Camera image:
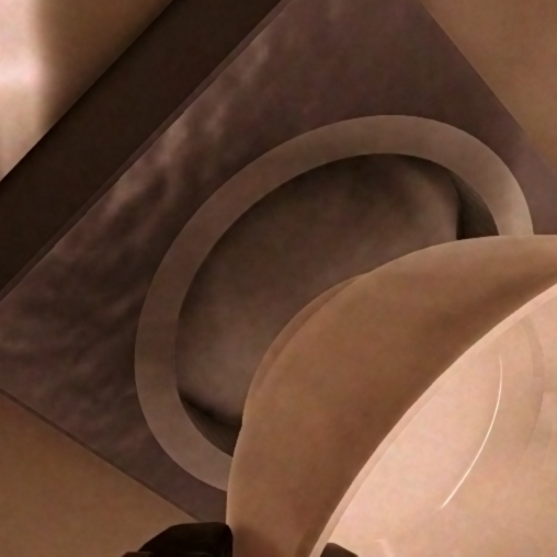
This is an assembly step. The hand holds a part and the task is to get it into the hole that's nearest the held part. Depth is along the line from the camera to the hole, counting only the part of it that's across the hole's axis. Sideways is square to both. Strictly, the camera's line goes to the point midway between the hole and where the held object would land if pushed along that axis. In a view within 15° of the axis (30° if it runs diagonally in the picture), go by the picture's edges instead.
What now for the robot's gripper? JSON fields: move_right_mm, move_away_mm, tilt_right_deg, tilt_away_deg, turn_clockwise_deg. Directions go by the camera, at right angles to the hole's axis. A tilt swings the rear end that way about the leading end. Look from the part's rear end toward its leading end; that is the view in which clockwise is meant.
{"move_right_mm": 7.5, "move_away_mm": 11.6, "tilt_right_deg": -8, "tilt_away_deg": 0, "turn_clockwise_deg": 0}

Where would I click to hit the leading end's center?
[362, 395]

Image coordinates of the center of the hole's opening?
[344, 320]

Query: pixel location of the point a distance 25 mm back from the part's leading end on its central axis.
[438, 459]

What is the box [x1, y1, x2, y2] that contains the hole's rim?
[173, 153, 502, 469]

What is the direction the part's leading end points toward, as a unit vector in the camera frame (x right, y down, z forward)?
[-0.46, -0.37, 0.81]

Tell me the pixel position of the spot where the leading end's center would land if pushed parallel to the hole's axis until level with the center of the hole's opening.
[293, 313]

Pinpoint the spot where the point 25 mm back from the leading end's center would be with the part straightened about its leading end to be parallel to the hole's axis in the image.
[424, 471]
